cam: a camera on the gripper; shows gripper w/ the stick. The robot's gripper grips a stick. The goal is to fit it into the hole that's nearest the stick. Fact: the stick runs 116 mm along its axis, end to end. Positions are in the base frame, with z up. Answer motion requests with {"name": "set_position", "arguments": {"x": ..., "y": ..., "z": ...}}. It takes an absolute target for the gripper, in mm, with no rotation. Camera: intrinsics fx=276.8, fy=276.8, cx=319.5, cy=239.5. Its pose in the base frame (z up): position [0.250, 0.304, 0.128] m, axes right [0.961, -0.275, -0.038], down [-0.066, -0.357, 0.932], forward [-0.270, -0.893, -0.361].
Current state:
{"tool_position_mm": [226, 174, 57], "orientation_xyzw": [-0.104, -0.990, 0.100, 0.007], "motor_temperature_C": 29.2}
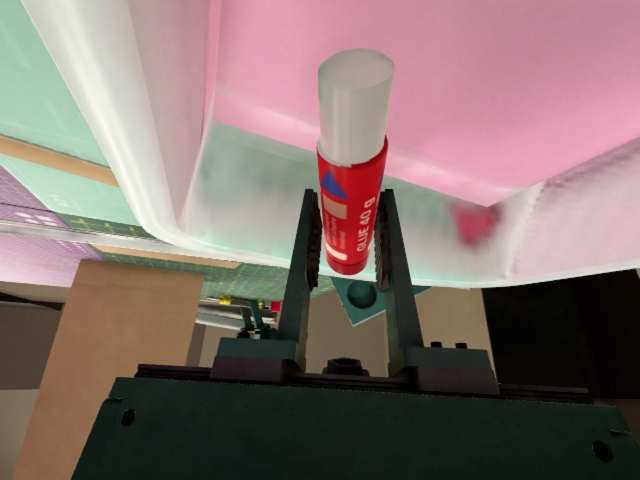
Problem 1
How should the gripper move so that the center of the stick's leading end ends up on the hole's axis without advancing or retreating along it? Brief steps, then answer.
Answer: Now at [226, 174, 57]
Move by [10, -2, 5]
x: 226 + 10 = 236
y: 174 - 2 = 172
z: 57 + 5 = 62
Answer: {"name": "set_position", "arguments": {"x": 236, "y": 172, "z": 62}}
